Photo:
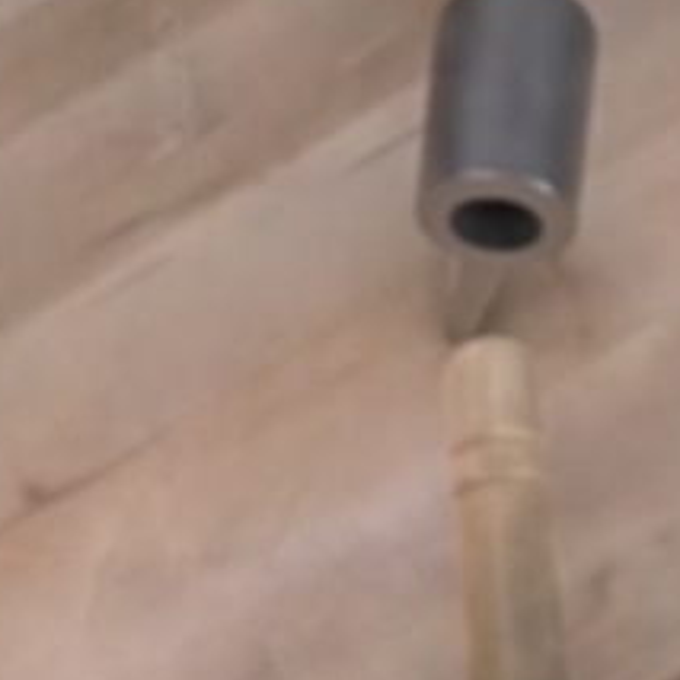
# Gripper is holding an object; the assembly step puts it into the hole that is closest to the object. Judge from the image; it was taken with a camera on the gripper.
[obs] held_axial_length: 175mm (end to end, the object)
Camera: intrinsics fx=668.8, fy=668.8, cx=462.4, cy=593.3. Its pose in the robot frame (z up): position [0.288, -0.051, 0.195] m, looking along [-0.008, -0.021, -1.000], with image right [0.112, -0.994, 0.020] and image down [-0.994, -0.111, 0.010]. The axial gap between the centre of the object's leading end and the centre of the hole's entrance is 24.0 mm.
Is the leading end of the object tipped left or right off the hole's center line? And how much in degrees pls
10° left
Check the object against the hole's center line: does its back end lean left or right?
right
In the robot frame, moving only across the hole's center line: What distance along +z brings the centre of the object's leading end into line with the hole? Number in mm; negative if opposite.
-2.3
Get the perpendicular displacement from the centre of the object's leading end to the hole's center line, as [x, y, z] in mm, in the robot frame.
[0.0, 1.4, -2.3]
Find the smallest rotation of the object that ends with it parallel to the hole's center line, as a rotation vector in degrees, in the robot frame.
[0, -12, -10]
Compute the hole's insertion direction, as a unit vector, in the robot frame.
[1.00, 0.00, 0.00]
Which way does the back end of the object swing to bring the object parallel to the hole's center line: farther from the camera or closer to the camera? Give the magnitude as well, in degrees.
12° farther
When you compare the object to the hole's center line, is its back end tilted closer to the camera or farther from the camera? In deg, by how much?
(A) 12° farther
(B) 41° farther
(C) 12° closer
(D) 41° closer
C
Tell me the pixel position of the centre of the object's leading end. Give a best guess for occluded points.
(489, 354)
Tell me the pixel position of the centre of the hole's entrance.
(495, 226)
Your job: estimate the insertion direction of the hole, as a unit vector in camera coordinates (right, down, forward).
[0.11, -0.99, -0.01]
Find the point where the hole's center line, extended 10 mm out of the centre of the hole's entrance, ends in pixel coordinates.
(489, 281)
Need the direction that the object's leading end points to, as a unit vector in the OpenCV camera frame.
[-0.07, -0.98, 0.20]
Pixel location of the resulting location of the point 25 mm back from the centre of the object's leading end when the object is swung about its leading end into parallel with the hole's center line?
(473, 492)
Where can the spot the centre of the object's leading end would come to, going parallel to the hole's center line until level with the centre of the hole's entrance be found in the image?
(504, 220)
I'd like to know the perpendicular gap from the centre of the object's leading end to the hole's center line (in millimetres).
2.7
